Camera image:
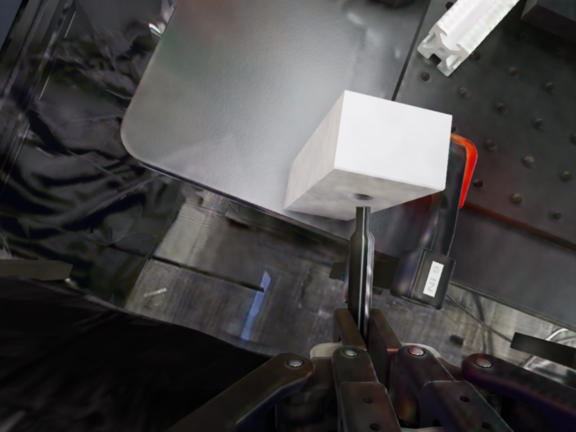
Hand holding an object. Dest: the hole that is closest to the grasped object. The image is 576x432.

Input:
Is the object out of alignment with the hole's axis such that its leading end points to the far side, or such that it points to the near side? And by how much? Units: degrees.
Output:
Near side, 15°
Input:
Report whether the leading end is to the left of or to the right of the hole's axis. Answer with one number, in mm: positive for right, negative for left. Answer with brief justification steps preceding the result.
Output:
Leading end at (363, 206), hole at (359, 196)
Gap along the axis ≈ 4.0 mm
Pushed straight in, it lands at (364, 197)
Its miss has a component of 4.9 px right
Scale that way ≈ 2.44 px/mm
Offset = 4.9 / 2.44 = 2.0 mm
=> 2.0
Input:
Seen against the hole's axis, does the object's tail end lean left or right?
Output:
Right
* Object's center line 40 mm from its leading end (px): (359, 300)
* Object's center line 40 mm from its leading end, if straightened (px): (350, 304)
